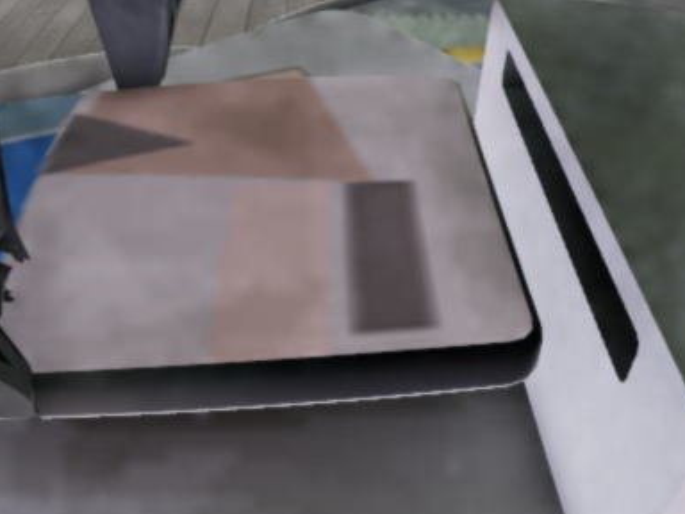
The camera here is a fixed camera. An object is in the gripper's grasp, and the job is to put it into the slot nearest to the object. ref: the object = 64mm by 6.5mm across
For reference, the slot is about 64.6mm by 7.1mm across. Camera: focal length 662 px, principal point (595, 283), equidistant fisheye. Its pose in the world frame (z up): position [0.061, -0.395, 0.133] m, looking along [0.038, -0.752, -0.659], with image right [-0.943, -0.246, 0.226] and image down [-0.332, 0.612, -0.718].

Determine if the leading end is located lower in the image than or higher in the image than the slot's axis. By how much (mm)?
Lower, 2 mm

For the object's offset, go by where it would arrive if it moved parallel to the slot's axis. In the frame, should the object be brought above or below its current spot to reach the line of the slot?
Above

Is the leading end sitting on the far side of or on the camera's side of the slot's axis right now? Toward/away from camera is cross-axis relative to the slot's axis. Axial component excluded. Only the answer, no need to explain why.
Far side

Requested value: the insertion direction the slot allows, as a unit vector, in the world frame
[-0.85, -0.53, 0.00]

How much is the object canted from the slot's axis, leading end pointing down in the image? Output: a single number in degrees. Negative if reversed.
-1

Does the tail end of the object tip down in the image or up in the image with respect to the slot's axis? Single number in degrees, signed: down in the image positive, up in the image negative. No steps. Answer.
1

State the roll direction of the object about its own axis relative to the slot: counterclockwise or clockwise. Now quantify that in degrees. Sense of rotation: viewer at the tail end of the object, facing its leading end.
Counterclockwise, 2°

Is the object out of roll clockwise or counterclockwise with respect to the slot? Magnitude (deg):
Counterclockwise, 2°

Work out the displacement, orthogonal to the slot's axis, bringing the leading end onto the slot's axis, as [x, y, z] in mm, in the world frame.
[-2.4, 3.8, 6.2]

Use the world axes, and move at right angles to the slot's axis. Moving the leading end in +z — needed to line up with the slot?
Yes
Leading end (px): (490, 191)
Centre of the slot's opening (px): (550, 174)
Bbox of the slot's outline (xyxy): [501, 46, 641, 388]
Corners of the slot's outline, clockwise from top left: (507, 46), (641, 343), (622, 388), (501, 84)
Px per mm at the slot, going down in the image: 7.6
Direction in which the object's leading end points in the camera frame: [0.93, -0.06, 0.36]
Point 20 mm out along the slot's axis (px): (396, 174)
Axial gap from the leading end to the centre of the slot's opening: 6 mm
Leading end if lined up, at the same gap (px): (503, 174)
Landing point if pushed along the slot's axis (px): (534, 191)
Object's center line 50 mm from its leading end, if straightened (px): (132, 203)
